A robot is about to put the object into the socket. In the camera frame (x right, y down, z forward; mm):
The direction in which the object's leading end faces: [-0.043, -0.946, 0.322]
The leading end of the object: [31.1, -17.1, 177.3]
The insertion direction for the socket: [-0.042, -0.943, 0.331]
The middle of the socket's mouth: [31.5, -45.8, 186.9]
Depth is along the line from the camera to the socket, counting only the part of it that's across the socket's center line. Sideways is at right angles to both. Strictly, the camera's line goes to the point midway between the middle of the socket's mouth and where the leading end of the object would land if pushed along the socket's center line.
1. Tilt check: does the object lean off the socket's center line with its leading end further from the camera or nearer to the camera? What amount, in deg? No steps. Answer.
1 deg nearer

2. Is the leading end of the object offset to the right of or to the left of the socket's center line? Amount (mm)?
1.8 mm left

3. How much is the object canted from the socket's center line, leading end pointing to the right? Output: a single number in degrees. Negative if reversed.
0
